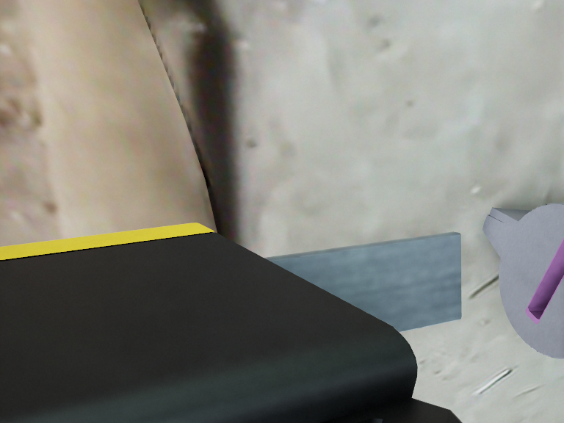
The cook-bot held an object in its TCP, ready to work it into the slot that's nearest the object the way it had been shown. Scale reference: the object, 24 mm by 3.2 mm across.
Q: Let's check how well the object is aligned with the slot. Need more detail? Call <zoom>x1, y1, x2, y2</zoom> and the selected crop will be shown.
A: <zoom>284, 140, 564, 420</zoom>
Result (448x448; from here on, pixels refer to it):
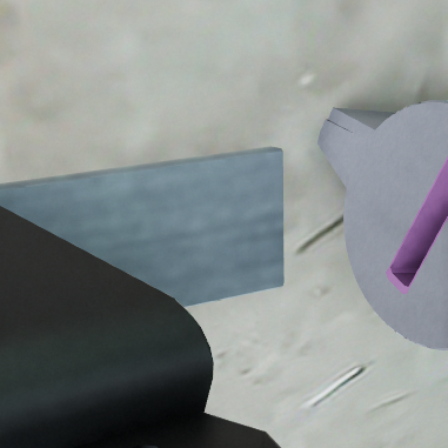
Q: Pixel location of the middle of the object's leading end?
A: [279, 216]
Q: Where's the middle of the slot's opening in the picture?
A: [428, 223]
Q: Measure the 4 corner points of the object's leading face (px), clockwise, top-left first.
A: [272, 145], [285, 147], [286, 287], [273, 282]
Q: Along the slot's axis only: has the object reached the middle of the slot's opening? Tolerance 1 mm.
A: no
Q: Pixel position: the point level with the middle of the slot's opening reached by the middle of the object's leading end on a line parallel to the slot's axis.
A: [439, 220]
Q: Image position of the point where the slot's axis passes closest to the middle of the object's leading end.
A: [269, 219]
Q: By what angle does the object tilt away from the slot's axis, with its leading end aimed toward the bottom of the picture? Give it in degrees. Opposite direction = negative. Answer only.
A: -9
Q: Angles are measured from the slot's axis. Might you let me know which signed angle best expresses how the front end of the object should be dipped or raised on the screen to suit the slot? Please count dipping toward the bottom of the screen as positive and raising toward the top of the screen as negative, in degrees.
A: +9°
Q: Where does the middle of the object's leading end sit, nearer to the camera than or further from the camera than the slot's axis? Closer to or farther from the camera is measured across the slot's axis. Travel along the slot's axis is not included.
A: nearer
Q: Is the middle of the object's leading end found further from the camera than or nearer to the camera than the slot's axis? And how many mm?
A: nearer, 3 mm
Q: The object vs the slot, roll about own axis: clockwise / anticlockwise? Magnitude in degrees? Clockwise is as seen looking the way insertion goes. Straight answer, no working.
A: anticlockwise, 25°
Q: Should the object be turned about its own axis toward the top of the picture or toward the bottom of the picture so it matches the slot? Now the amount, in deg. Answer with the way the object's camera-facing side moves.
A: down, 25°
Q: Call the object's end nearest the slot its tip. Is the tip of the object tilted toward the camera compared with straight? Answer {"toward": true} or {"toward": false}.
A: {"toward": false}
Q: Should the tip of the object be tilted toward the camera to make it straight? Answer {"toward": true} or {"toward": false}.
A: {"toward": true}
